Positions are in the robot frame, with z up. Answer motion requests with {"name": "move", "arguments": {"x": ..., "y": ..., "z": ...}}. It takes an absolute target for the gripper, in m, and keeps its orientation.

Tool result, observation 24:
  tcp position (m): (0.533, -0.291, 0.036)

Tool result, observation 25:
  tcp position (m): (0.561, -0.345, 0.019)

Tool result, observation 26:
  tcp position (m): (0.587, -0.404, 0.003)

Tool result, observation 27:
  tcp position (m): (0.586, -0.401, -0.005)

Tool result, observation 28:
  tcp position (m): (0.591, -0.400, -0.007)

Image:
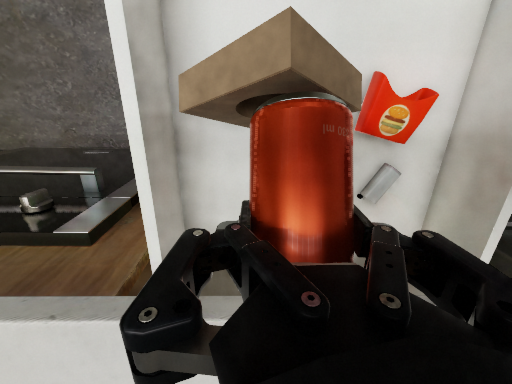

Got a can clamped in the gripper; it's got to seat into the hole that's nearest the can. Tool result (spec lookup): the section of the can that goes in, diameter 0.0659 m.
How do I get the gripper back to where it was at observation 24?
{"name": "move", "arguments": {"x": 0.533, "y": -0.291, "z": 0.036}}
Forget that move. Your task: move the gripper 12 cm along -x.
{"name": "move", "arguments": {"x": 0.471, "y": -0.400, "z": -0.007}}
